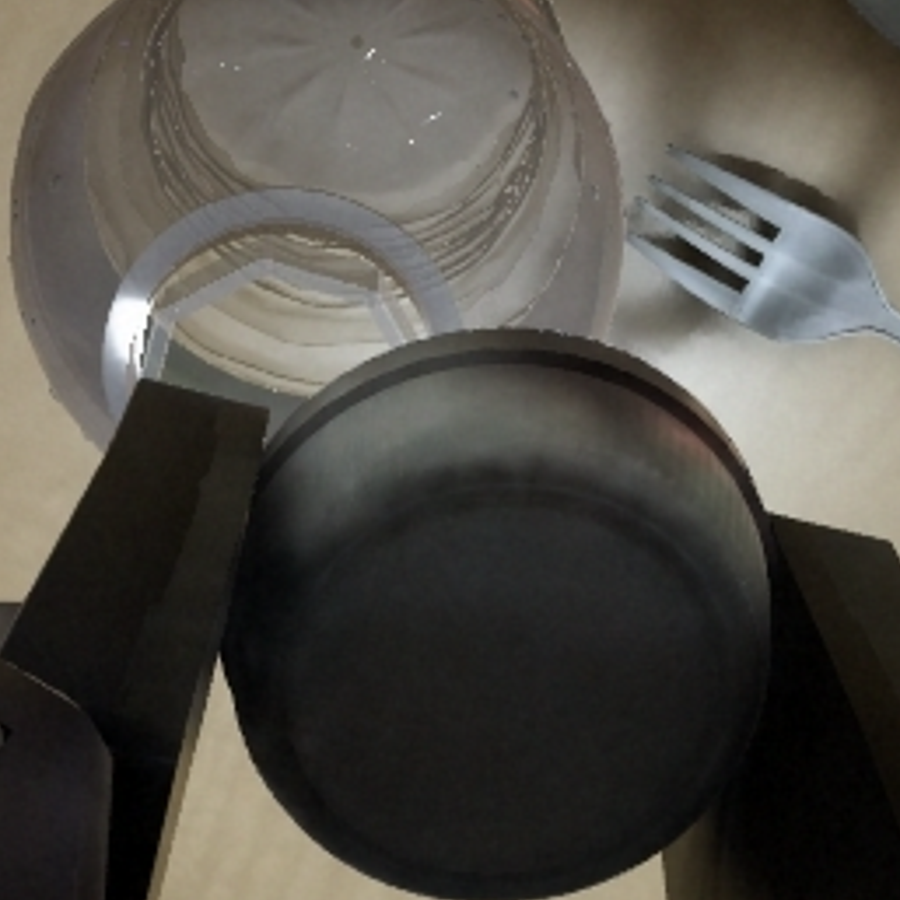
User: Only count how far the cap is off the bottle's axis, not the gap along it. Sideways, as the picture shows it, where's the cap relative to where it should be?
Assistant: Too far right
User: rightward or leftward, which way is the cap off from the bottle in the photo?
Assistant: rightward
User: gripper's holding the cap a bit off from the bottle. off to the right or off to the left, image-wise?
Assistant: to the right
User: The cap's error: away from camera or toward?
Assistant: Toward the camera.
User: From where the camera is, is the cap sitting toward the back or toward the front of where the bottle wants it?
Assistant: front
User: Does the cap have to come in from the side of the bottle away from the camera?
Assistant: No
